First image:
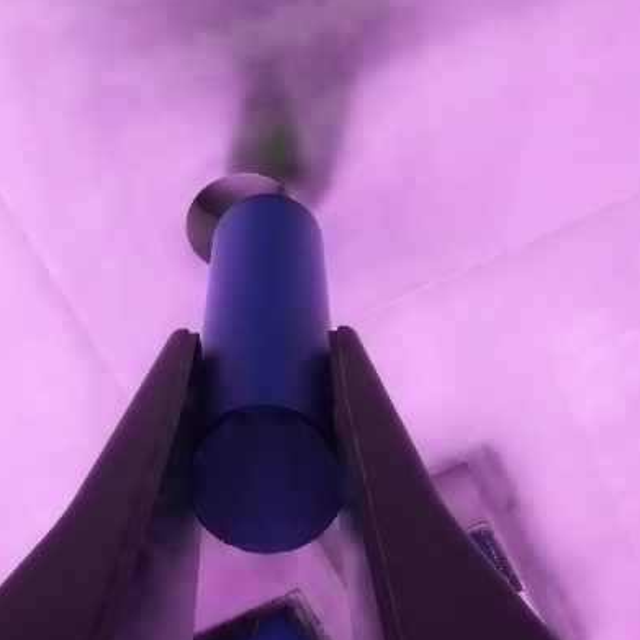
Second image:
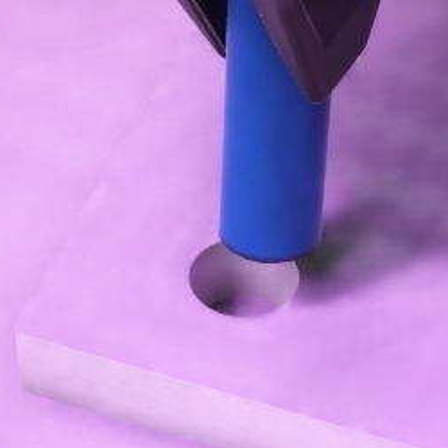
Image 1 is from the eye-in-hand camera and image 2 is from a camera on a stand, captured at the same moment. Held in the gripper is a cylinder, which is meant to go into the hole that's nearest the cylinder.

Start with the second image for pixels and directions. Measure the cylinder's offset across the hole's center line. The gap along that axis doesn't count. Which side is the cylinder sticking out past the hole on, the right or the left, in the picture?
right
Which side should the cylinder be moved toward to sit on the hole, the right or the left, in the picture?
left
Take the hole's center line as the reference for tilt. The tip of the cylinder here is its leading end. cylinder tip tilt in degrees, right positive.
-2
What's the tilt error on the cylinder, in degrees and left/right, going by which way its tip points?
2° left
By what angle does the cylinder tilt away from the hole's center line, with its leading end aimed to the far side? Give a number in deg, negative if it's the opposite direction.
-11
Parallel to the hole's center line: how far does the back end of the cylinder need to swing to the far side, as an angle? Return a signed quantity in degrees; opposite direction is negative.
-11
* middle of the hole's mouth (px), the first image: (242, 223)
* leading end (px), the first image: (268, 244)
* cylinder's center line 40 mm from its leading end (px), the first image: (265, 421)
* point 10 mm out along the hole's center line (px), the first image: (248, 265)
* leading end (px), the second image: (269, 236)
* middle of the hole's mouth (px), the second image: (243, 276)
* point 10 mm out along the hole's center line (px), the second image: (244, 231)
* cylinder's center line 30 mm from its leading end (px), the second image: (279, 67)
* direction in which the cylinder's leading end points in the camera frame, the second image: [-0.05, 0.79, 0.61]
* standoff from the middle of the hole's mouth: 9.3 mm
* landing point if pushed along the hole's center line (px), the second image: (269, 277)
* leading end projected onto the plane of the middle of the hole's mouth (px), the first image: (262, 207)
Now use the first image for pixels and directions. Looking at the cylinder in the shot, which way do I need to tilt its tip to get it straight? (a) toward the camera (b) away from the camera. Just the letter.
a
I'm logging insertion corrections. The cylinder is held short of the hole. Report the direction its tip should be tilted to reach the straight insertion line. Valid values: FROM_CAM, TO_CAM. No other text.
TO_CAM
